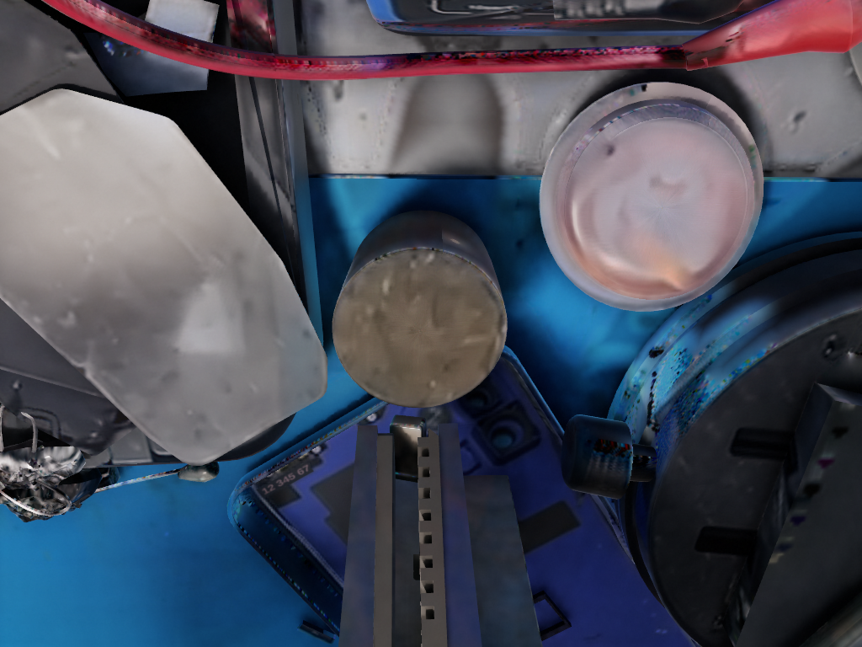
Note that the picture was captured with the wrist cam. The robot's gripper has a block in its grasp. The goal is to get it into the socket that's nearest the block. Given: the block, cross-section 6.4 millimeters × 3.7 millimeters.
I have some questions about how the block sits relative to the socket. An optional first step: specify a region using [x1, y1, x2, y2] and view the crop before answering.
[290, 397, 540, 647]
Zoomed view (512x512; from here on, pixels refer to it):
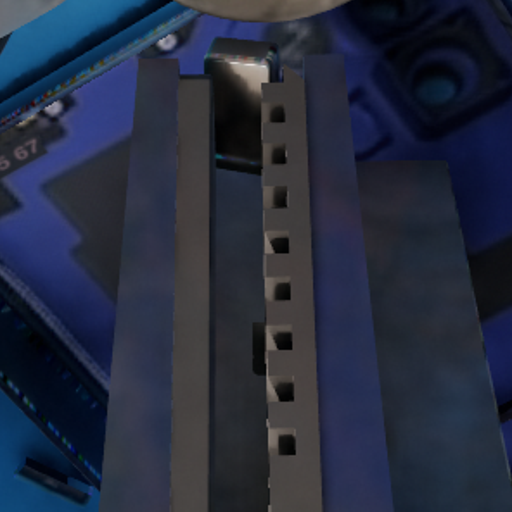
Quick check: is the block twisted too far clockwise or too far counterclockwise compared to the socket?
clockwise
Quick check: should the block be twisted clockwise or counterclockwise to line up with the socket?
counterclockwise
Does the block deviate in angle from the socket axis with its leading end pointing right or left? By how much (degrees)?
0 deg
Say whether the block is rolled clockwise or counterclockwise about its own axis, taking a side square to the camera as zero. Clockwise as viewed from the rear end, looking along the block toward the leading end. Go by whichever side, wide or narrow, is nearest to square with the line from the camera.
Clockwise
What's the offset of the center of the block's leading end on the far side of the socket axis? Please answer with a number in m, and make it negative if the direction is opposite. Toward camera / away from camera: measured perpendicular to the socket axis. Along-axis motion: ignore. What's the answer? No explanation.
-0.002
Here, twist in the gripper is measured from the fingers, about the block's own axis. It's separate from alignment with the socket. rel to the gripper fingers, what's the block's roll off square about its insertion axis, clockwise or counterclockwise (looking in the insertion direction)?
clockwise
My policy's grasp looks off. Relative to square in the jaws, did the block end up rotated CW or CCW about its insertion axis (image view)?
CW
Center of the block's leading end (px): (243, 163)
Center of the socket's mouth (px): (303, 347)
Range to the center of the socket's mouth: 16.0 cm
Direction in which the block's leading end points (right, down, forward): [-0.01, 0.92, 0.40]
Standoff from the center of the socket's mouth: 0.024 m
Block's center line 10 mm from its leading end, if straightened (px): (242, 73)
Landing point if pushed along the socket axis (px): (246, 361)
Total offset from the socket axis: 0.006 m
